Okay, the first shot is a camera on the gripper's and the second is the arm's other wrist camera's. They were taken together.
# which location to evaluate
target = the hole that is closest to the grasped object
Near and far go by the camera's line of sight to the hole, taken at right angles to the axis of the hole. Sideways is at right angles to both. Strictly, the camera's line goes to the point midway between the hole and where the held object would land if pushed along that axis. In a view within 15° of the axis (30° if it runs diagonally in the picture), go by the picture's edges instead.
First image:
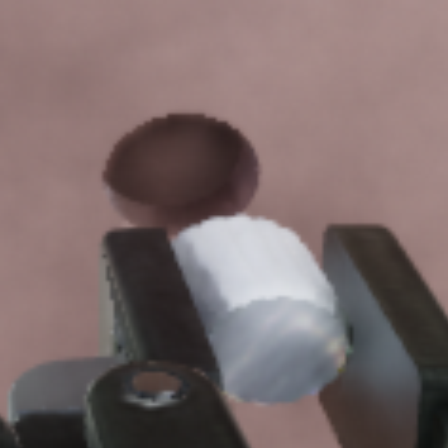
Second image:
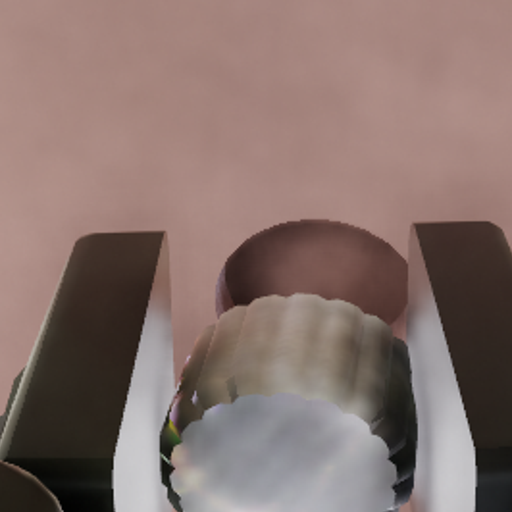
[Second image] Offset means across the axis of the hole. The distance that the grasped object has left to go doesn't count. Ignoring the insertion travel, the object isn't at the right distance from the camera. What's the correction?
Move it farther from the camera.
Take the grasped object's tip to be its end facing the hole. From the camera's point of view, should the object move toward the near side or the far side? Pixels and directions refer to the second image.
Toward the far side.
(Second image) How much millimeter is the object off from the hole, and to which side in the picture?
0.7 mm to the left
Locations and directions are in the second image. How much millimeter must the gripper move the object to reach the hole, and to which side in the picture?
0.7 mm to the right
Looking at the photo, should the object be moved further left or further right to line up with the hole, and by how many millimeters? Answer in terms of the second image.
Further right, 0.7 mm
